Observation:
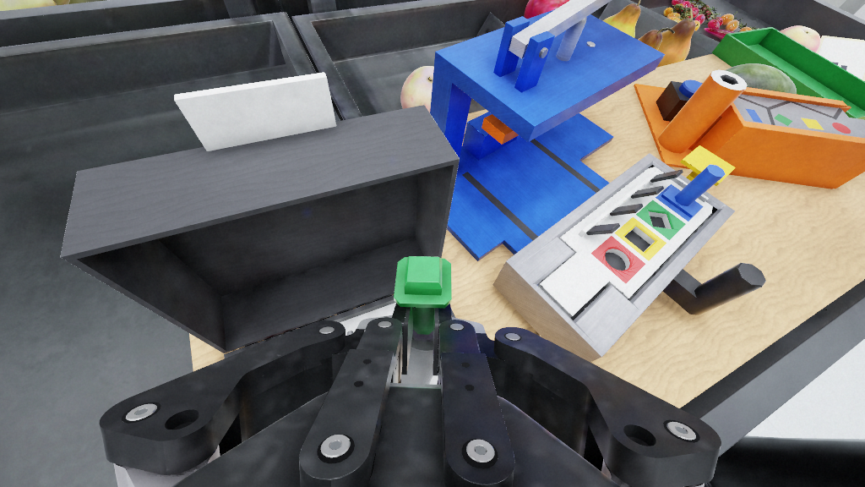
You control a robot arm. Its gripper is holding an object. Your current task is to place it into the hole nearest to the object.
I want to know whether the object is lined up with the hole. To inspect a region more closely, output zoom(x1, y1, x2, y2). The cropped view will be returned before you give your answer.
zoom(360, 250, 480, 370)
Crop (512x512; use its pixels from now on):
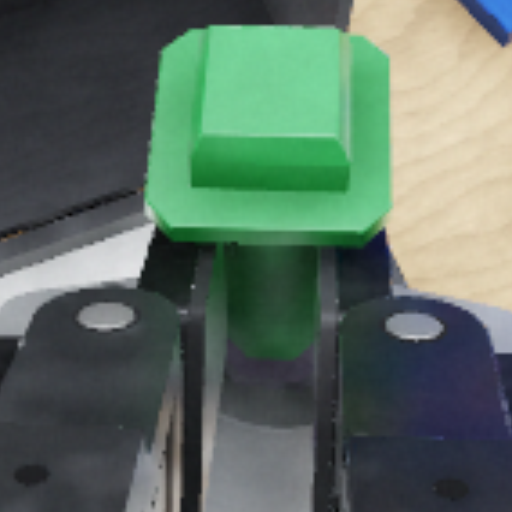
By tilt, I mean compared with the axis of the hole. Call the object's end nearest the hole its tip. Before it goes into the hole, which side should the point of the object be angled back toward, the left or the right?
It should be angled back toward the left.
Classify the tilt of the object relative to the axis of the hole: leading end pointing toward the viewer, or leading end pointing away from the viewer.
Away
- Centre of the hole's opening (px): (271, 319)
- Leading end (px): (273, 308)
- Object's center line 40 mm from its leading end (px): (272, 118)
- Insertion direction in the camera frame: [-0.20, 0.73, 0.65]
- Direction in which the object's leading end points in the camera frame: [-0.02, 0.65, 0.76]
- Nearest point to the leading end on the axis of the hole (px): (275, 307)
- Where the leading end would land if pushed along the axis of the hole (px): (269, 320)
